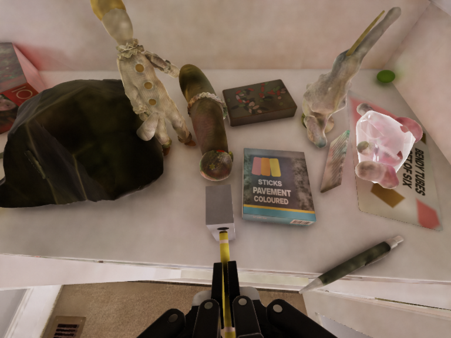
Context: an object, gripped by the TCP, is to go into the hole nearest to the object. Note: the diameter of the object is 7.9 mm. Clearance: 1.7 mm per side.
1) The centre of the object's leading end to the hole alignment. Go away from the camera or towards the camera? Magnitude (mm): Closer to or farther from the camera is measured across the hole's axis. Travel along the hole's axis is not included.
Unclear from this view: probably between 7.0 mm towards and 10.0 mm away. A closer look or another angle would help.

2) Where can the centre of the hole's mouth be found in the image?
[222, 228]

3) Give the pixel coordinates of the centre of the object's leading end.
[223, 231]

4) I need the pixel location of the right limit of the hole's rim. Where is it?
[229, 228]

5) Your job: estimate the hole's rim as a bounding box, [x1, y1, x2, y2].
[216, 227, 229, 230]

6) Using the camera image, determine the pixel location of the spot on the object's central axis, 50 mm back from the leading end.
[227, 298]

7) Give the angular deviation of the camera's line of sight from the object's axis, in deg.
78°

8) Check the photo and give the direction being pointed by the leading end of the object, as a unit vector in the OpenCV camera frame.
[-0.08, -0.85, 0.52]

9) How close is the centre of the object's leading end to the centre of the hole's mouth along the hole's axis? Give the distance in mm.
2.1 mm

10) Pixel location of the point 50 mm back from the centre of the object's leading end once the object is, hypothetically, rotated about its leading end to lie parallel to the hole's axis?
[226, 298]

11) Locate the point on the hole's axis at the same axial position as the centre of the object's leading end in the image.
[223, 231]

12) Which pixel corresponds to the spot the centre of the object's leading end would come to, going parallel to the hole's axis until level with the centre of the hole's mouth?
[223, 229]
